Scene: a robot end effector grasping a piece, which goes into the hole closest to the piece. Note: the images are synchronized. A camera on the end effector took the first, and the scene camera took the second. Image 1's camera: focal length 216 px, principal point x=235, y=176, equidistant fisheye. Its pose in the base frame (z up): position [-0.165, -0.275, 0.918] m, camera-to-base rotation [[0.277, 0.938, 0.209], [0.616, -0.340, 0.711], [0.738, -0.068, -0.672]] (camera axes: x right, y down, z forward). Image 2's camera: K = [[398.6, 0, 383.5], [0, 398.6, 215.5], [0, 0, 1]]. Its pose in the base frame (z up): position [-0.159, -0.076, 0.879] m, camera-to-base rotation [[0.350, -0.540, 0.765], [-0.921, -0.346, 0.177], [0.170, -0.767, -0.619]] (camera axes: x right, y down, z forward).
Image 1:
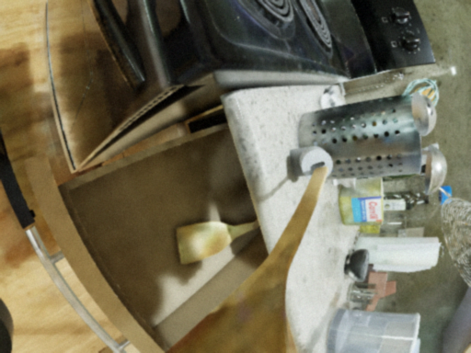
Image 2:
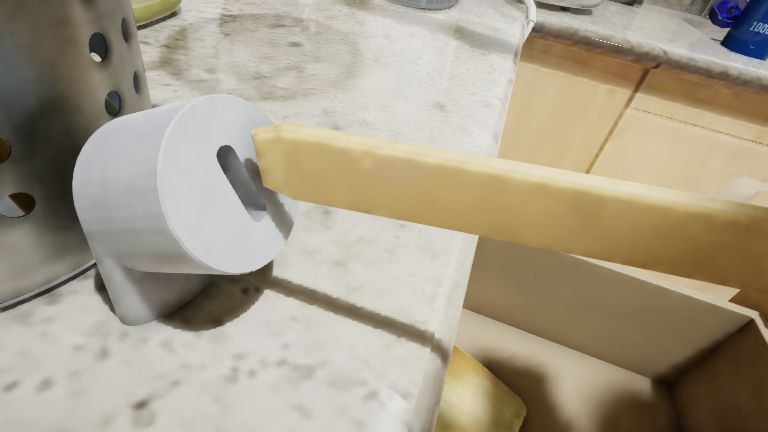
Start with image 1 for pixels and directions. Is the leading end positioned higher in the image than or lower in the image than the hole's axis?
Lower
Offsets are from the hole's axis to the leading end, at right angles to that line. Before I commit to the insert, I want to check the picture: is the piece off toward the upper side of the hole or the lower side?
It's off toward the lower side in the picture.
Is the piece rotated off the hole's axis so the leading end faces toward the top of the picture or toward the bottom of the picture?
Up
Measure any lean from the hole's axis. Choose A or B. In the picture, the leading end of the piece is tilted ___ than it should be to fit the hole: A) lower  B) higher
B
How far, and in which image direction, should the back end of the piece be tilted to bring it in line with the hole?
16° to the right
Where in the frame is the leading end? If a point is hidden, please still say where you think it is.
x=322, y=168
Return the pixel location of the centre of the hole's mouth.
x=317, y=165
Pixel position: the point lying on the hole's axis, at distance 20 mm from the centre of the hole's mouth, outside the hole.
x=319, y=169
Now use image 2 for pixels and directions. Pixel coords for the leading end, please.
x=258, y=157
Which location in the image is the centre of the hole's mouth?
x=243, y=185
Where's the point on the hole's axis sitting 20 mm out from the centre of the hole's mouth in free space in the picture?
x=314, y=177
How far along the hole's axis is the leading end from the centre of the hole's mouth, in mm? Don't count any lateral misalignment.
5 mm
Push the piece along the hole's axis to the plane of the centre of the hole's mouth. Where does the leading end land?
x=243, y=159
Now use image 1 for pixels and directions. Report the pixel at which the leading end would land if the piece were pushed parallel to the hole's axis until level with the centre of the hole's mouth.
x=321, y=167
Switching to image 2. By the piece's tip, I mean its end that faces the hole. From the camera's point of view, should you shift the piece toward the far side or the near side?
The near side
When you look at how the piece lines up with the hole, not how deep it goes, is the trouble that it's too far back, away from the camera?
Yes
